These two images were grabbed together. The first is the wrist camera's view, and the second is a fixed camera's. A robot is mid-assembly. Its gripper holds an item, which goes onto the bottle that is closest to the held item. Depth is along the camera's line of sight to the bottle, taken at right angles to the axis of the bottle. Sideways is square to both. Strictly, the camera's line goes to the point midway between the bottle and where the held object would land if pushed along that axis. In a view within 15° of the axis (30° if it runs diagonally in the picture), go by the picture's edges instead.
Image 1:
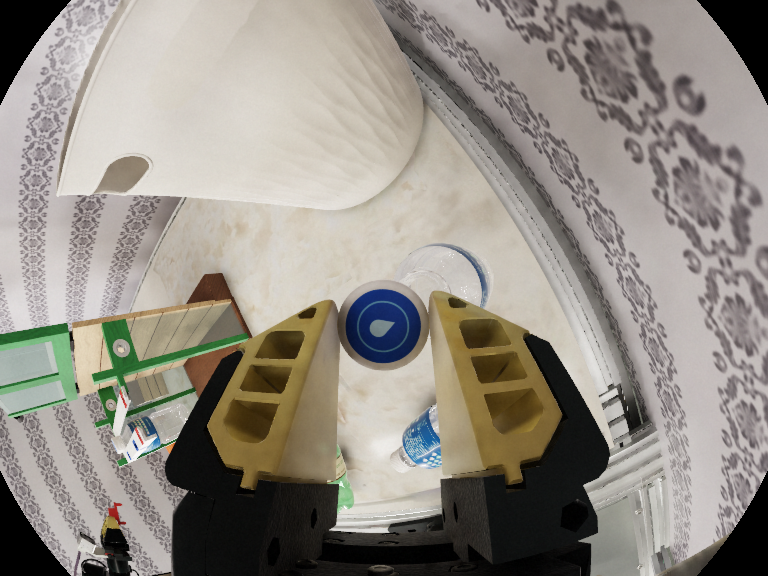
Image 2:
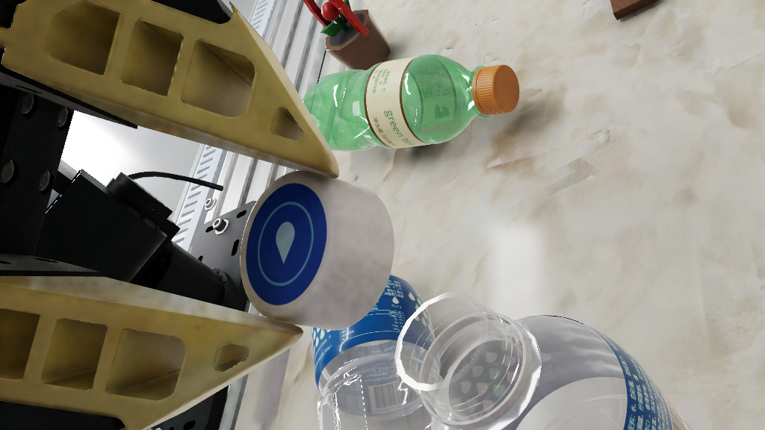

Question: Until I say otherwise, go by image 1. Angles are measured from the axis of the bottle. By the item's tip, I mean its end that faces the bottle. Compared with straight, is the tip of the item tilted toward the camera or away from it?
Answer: The tip is tilted 22° away from the camera.
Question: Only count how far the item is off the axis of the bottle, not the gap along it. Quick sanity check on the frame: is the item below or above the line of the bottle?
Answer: Below
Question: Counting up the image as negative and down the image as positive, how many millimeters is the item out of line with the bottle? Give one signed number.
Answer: +1.7 mm
